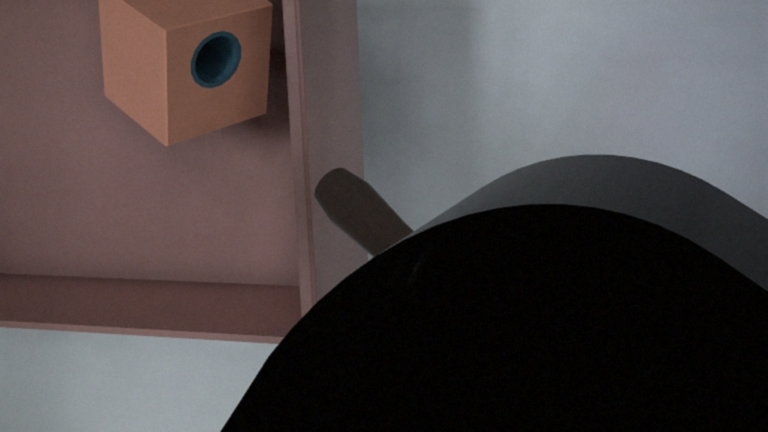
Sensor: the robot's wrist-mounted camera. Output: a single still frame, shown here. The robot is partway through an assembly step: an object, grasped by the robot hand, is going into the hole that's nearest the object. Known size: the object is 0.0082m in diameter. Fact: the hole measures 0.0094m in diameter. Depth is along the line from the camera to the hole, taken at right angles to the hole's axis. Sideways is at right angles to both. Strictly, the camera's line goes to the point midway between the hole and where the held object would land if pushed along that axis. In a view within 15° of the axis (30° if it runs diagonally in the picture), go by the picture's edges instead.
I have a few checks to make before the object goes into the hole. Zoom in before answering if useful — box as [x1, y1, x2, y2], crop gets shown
[100, 0, 510, 410]
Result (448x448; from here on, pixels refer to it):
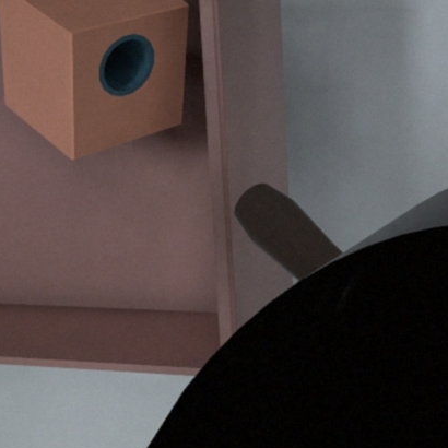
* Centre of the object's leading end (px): (253,202)
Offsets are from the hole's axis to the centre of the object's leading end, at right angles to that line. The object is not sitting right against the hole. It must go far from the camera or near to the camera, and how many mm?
Far from the camera, by 5.6 mm.
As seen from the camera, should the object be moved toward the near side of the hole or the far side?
far
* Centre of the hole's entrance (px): (127,65)
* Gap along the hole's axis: 42.1 mm
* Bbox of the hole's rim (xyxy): [104, 39, 150, 90]
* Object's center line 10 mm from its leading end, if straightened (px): (300,238)
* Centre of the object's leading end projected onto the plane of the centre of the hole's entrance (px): (86,79)
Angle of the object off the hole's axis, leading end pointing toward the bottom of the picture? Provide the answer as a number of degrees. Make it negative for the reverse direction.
-6
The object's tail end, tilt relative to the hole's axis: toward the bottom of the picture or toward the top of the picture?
Down
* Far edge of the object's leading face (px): (264,210)
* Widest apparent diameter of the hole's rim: 56 px
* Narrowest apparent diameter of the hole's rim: 41 px
